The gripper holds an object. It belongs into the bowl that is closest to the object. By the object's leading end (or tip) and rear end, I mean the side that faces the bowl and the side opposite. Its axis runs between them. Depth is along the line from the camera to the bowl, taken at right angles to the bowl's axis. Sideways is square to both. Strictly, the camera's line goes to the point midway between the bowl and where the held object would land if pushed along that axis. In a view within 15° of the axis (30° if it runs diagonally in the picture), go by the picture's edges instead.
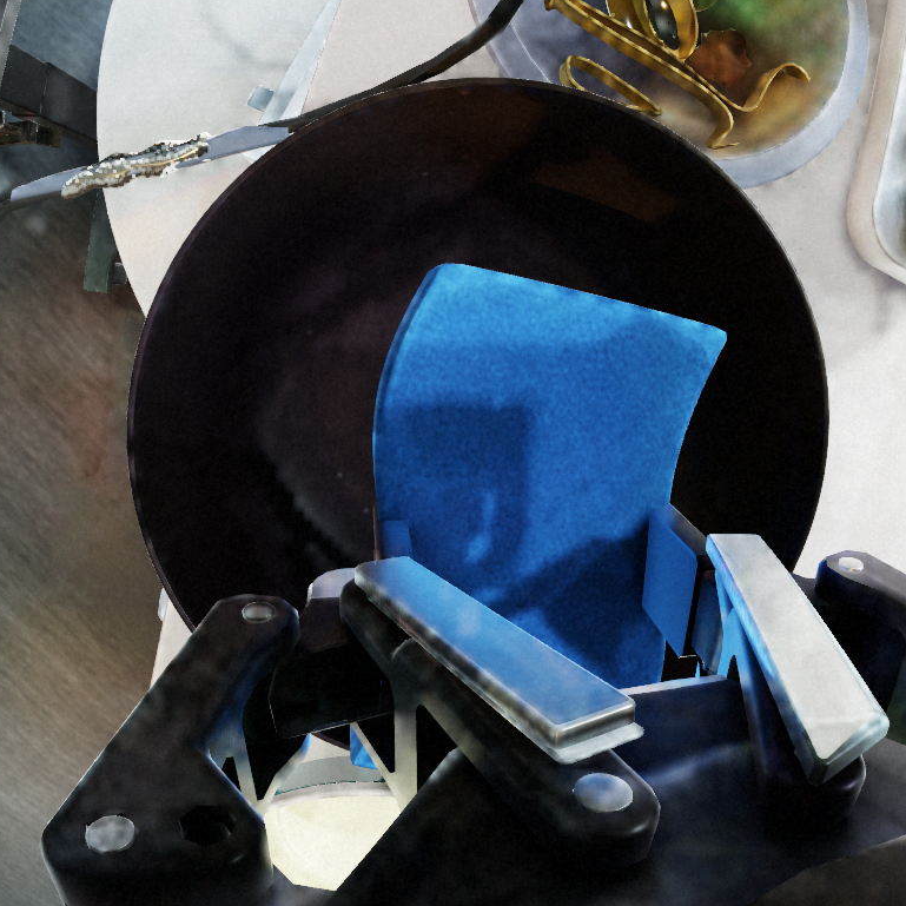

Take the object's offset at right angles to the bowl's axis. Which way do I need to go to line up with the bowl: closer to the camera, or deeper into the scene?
Closer to the camera.

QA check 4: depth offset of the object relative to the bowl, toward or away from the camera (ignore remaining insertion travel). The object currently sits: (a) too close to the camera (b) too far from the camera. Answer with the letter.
b

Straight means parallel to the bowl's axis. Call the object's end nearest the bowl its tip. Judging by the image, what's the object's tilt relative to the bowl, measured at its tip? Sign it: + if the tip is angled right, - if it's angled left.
-3.2°
